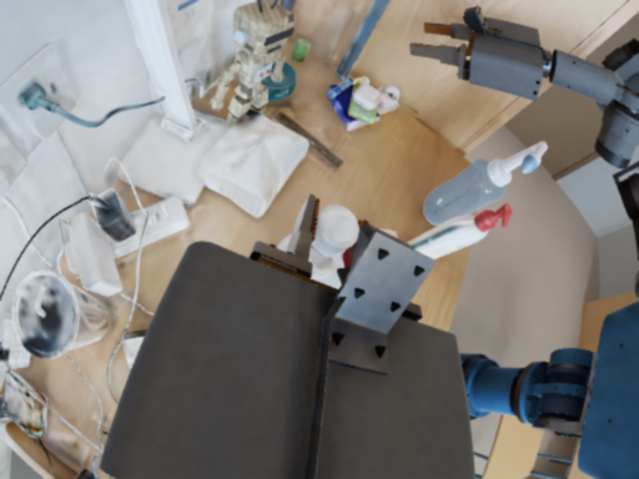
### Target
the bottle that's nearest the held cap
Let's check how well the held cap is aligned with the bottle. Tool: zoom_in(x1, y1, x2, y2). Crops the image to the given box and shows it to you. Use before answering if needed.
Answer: zoom_in(280, 170, 410, 300)
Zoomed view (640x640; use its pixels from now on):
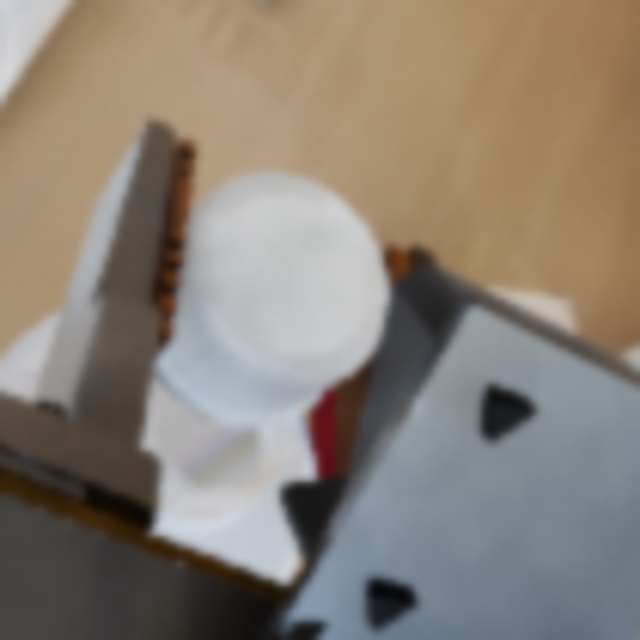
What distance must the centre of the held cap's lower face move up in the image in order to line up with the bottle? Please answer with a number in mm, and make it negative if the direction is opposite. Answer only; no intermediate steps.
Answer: -10
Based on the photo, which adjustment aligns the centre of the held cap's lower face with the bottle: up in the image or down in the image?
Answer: Down
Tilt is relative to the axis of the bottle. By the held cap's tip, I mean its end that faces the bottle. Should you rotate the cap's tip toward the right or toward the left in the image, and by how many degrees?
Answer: Toward the right, 6°
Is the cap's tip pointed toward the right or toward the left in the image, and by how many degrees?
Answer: Toward the left, 6°
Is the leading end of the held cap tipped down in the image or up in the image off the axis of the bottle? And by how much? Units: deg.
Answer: Down, 1°
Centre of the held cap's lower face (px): (234, 316)
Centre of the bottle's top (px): (221, 417)
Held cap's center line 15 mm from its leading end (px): (288, 278)
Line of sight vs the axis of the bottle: 24°
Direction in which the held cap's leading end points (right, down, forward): [-0.41, 0.29, 0.86]
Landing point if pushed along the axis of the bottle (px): (200, 348)
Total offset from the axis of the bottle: 10 mm
